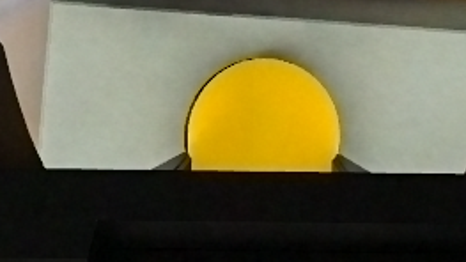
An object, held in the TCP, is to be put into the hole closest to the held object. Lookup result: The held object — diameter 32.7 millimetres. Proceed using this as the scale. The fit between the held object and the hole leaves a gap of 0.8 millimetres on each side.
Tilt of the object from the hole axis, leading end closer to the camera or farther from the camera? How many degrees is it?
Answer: 1 deg closer
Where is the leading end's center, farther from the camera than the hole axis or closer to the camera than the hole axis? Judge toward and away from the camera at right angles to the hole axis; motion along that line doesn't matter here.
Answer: Closer
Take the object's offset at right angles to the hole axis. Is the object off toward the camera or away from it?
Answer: toward
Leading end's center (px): (264, 132)
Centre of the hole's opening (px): (262, 136)
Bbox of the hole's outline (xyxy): [184, 58, 339, 215]
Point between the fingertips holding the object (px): (256, 172)
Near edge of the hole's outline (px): (266, 57)
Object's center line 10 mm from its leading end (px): (262, 156)
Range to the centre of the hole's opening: 17.5 cm
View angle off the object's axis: 26 deg
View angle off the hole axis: 25 deg
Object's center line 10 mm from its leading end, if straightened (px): (263, 155)
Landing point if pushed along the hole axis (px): (264, 129)
